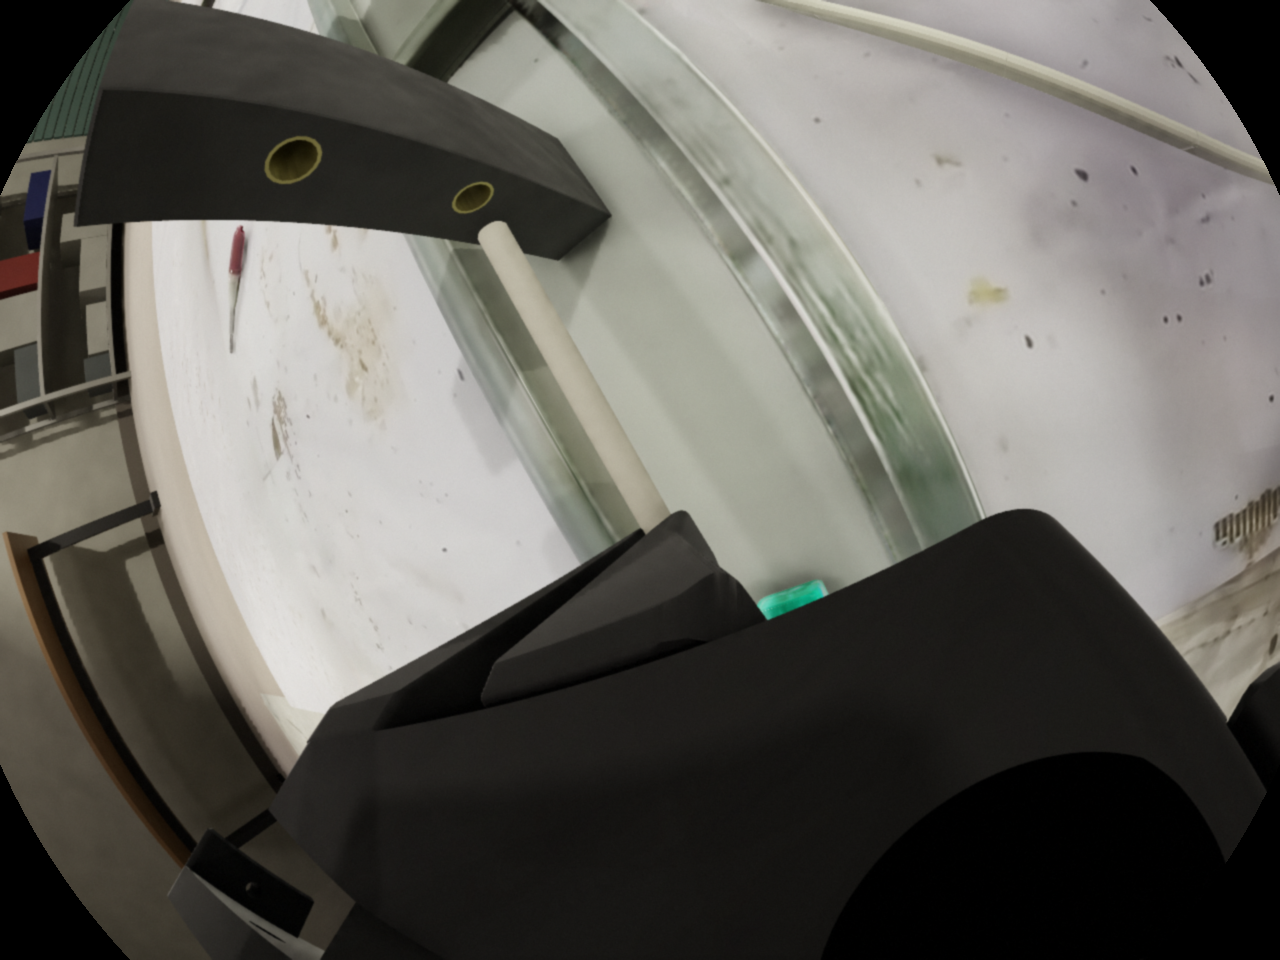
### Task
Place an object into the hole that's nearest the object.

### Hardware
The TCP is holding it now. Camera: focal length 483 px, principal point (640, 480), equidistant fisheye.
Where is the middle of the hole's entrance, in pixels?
(473, 197)

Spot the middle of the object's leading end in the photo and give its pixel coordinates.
(491, 229)

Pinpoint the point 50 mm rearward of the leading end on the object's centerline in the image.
(600, 422)

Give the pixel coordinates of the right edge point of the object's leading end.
(505, 221)

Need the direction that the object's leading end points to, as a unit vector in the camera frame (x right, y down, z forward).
[-0.49, -0.86, -0.15]

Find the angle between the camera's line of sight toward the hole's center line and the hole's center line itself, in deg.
52°

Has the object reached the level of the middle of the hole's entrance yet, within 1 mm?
no

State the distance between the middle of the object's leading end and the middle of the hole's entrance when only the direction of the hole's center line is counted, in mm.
17.6 mm

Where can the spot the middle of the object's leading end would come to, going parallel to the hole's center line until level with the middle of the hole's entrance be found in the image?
(462, 179)

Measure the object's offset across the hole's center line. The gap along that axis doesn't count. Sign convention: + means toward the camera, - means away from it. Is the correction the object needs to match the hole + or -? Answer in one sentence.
The correction is -.

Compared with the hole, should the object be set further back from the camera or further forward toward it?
Further back

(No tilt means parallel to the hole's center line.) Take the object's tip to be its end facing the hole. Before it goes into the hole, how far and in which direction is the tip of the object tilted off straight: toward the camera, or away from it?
8° toward the camera

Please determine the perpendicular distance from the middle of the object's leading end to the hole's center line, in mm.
8.8 mm

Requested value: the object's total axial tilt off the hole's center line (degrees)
8°
